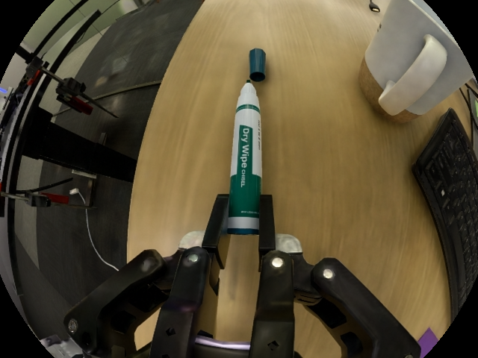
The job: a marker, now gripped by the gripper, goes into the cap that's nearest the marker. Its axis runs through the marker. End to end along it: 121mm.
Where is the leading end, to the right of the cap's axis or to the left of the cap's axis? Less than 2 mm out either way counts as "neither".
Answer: left

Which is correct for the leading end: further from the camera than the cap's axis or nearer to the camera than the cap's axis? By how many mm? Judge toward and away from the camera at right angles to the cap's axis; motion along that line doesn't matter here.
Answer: 6.7 mm nearer

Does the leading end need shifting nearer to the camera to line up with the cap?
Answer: no

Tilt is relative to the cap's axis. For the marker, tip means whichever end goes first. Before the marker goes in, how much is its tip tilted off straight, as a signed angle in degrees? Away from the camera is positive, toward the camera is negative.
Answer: +9°

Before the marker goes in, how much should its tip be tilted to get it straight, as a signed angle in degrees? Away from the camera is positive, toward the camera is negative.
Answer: -9°

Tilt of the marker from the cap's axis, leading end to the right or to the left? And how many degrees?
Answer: 1 degree left

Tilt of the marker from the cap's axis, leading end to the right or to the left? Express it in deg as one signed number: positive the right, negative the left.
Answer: -1
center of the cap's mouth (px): [257, 76]
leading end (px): [248, 80]
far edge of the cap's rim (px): [257, 81]
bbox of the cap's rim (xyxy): [250, 72, 264, 81]
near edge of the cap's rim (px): [257, 72]
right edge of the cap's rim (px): [264, 77]
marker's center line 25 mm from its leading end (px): [248, 100]
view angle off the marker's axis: 39 degrees
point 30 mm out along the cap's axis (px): [257, 102]
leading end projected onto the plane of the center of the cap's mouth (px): [249, 71]
